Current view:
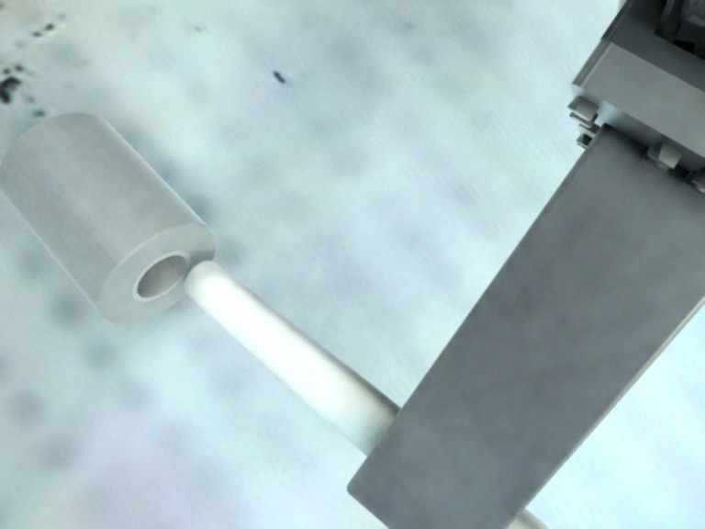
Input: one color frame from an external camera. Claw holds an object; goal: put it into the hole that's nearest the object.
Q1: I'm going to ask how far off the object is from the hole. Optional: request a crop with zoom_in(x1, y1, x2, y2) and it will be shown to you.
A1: zoom_in(90, 190, 310, 410)
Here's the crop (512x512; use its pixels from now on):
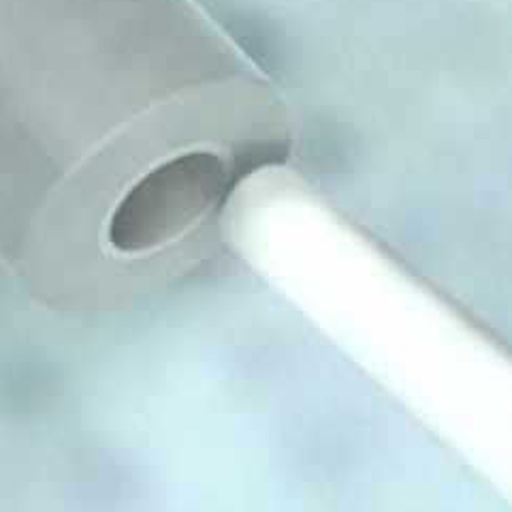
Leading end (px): [248, 197]
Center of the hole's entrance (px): [168, 201]
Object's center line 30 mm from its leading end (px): [463, 375]
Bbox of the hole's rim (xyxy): [109, 151, 223, 251]
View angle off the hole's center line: 61.3°
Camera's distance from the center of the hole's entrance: 14.6 cm
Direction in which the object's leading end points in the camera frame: [-0.77, -0.58, 0.27]
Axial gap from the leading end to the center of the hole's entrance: 4.1 mm
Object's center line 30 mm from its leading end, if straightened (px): [436, 403]
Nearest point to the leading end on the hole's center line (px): [192, 229]

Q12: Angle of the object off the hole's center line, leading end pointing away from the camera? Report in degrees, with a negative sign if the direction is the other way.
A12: 0.2

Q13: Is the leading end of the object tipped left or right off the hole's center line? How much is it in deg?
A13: Left, 7.0°

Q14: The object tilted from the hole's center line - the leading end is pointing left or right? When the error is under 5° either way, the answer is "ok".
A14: Left

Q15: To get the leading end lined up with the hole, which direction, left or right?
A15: Left

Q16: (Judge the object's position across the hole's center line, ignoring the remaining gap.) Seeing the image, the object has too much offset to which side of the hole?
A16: The right
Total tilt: 7.0°
